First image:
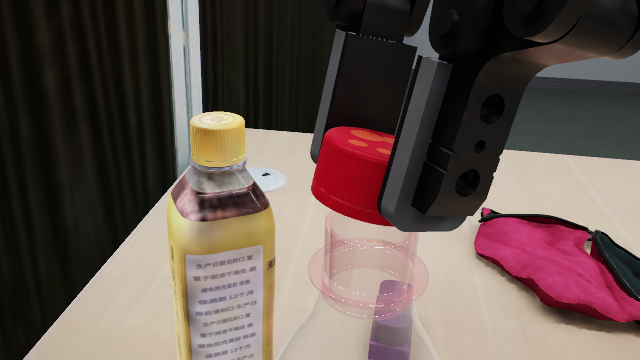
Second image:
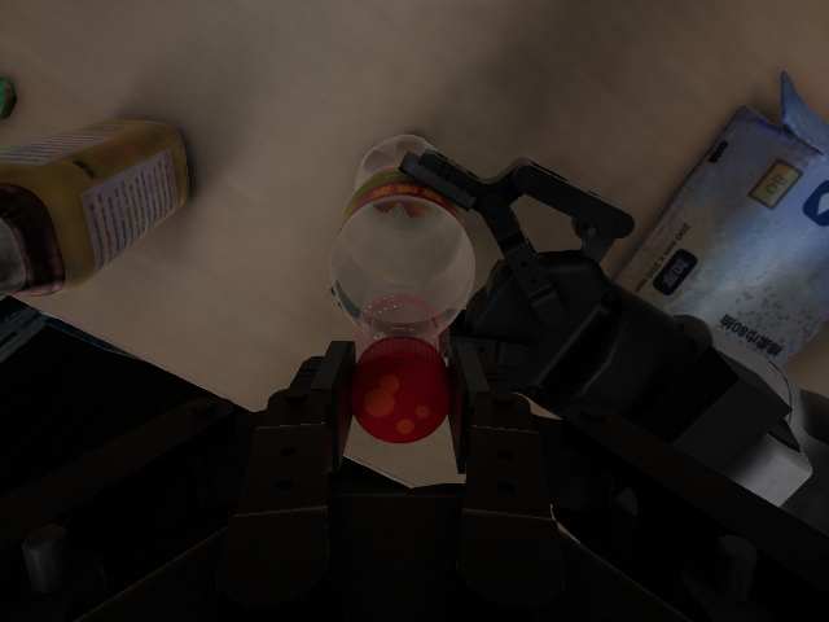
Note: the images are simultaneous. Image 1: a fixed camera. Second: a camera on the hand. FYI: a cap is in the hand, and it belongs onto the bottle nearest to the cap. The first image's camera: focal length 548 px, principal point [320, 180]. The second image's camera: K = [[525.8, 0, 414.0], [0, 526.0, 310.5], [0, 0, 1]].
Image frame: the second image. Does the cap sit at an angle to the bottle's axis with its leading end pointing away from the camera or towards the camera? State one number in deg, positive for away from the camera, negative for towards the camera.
12

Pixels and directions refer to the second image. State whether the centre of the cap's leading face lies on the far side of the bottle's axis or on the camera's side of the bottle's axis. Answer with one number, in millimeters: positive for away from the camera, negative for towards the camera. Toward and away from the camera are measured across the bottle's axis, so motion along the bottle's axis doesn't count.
2.3

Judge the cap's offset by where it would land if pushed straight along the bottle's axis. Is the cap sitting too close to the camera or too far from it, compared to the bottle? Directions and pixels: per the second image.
Too far
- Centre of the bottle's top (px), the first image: [371, 222]
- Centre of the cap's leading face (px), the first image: [366, 201]
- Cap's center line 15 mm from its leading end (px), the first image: [381, 146]
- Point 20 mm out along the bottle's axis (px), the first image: [378, 151]
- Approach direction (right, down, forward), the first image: [-0.05, 0.91, 0.42]
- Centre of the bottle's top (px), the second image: [401, 360]
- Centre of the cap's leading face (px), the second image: [401, 378]
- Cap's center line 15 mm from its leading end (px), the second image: [401, 399]
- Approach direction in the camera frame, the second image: [-0.03, -0.47, 0.88]
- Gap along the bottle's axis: 6.6 mm
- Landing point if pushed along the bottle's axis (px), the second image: [400, 366]
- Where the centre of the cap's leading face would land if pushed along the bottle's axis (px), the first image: [364, 223]

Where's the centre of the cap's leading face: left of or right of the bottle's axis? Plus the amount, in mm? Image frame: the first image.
Left, 1.9 mm
